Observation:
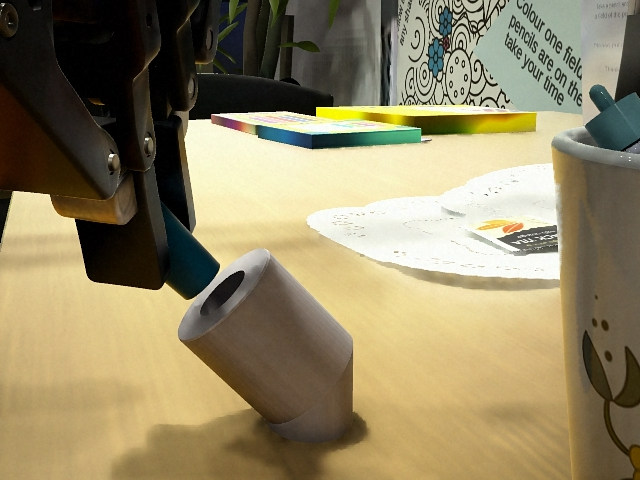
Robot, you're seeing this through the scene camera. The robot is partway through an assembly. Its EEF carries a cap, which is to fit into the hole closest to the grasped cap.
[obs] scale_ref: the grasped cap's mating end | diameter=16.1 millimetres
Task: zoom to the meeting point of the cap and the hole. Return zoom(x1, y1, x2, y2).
zoom(160, 210, 280, 330)
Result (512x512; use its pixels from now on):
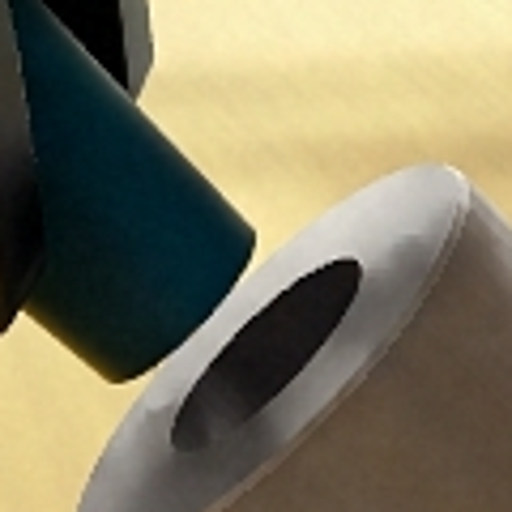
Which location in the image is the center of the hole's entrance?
(265, 353)
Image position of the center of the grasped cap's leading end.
(184, 308)
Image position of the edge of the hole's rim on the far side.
(239, 329)
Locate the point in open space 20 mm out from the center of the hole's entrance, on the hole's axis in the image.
(49, 144)
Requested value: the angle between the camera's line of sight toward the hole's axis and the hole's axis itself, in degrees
74
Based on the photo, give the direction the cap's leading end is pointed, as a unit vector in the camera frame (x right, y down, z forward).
[0.67, 0.68, 0.30]
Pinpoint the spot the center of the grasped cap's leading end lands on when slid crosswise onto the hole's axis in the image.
(205, 295)
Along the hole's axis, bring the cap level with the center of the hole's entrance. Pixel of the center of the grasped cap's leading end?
(245, 366)
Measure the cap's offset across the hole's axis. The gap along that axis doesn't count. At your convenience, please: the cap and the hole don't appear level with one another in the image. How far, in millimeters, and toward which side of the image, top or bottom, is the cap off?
Toward the bottom, 1.5 mm
